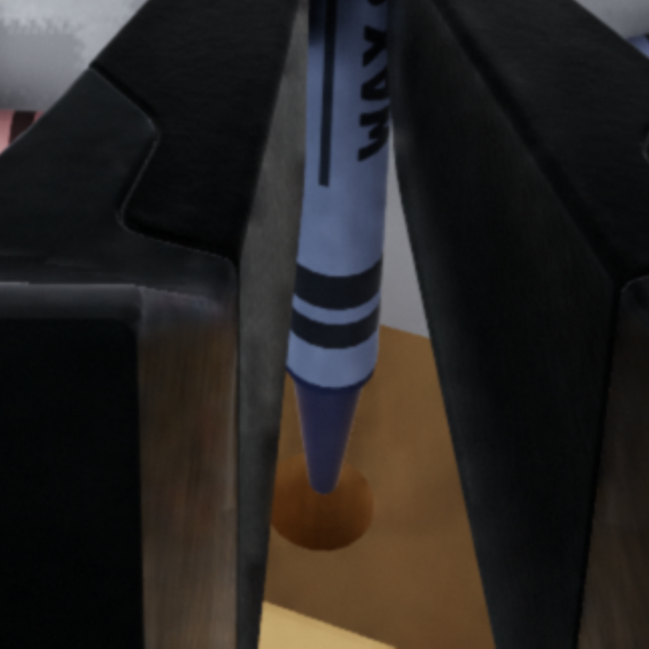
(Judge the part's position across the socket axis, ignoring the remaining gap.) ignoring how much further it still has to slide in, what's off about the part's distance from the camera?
it's too close
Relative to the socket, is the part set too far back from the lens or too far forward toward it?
Too far forward toward the lens, 2.4 mm.
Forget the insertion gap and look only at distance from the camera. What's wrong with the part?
Too close to the camera.
